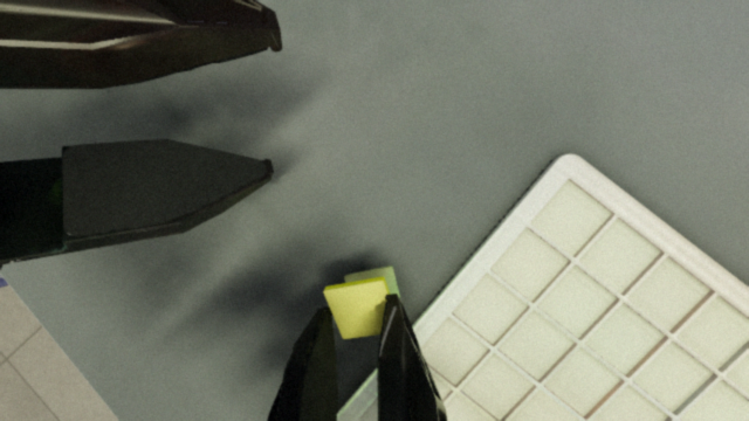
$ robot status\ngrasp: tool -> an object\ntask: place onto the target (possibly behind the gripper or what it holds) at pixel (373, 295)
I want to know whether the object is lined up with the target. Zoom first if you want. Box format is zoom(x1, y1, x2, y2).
zoom(270, 220, 430, 380)
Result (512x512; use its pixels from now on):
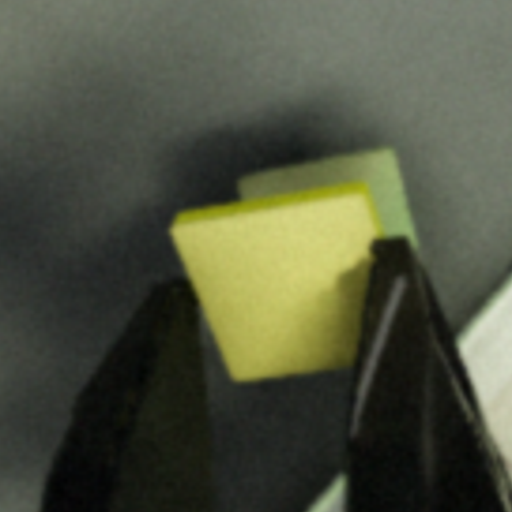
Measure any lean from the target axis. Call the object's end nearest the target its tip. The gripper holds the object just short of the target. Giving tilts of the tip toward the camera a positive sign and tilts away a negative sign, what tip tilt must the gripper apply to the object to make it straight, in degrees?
-17°
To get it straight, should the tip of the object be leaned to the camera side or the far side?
Lean it 17° to the far side.
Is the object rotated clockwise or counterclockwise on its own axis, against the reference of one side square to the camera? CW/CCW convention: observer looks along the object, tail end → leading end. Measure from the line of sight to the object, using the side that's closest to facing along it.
counterclockwise
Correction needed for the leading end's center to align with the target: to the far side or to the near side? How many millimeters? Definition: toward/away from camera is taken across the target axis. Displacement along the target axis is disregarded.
far side, 6 mm
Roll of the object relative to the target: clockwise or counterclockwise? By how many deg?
counterclockwise, 1°
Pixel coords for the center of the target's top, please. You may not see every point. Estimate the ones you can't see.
[332, 242]
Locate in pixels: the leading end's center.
[298, 277]
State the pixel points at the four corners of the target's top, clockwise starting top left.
[235, 181], [392, 148], [430, 303], [273, 333]
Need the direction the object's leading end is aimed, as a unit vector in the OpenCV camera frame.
[0.14, -0.38, 0.91]
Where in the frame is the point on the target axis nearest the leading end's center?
[309, 324]
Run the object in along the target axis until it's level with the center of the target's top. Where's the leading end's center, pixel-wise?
[323, 203]
